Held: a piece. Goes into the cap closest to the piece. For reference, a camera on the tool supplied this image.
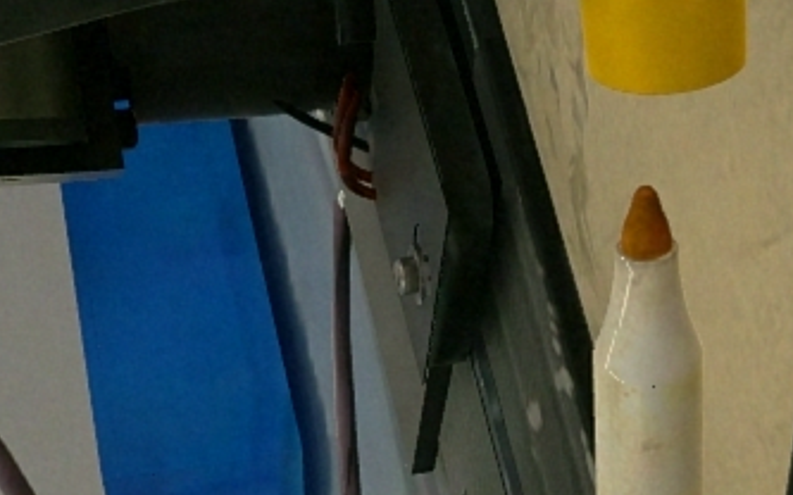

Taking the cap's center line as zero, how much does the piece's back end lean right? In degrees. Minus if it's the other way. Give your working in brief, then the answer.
Leading end at (646, 187)
20 mm back along its center line: (650, 426)
If it were straight, that would be at (665, 434)
The difference has a component of 14.6 px left
At about 13.55 px/mm, that's 14.6 / 13.55 = 1.1 mm
Its back end leans asin(1.1 / 20) = 3° that way, so its leading end points right
So: -3
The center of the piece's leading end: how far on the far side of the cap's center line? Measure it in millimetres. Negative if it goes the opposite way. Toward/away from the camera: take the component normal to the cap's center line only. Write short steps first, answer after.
Leading end at (646, 187), cap at (667, 63)
Gap along the axis ≈ 6.0 mm
Pushed straight in, it lands at (639, 102)
Its miss has a component of 37.2 px toward the camera
Scale that way ≈ 5.99 px/mm
Offset = 37.2 / 5.99 = 6.2 mm
So: -6.2
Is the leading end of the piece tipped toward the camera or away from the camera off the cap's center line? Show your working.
Leading end at (646, 187)
20 mm back along its center line: (650, 426)
If it were straight, that would be at (665, 434)
The difference has a component of 8.0 px away from the camera
At about 7.67 px/mm, that's 8.0 / 7.67 = 1.0 mm
Its back end leans asin(1.0 / 20) = 3° that way, so its leading end points toward the camera
So: Toward
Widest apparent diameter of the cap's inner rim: 138 px
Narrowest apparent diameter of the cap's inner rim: 53 px
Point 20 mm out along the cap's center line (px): (684, 319)
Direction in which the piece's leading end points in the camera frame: [-0.03, -0.78, -0.63]
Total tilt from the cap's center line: 4°
